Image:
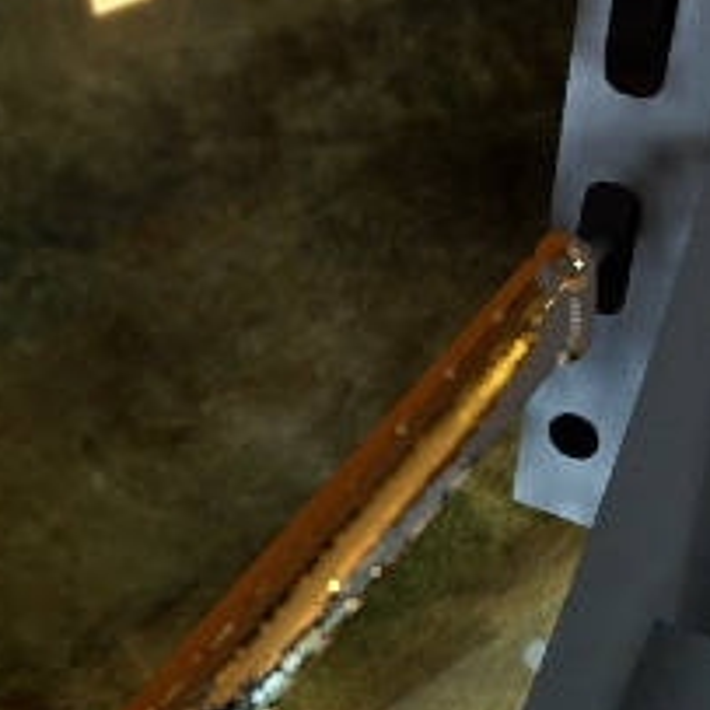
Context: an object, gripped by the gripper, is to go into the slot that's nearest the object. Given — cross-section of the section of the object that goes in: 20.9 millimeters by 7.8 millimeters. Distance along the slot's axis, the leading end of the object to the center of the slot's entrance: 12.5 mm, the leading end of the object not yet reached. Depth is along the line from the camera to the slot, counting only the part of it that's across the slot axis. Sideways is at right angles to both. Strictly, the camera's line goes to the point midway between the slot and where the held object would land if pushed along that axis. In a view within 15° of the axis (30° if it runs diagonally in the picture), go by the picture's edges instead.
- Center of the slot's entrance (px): (604, 249)
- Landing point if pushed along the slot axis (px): (606, 249)
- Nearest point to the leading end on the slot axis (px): (574, 284)

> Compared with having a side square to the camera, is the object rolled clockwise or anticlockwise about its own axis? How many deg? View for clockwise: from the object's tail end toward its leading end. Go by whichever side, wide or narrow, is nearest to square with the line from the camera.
30° anticlockwise

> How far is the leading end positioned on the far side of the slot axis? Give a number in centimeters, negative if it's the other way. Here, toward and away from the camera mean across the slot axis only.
0.0

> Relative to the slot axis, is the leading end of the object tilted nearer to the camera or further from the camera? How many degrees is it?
14° nearer

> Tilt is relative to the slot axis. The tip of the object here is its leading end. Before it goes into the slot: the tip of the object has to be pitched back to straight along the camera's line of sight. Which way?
Away from the lens
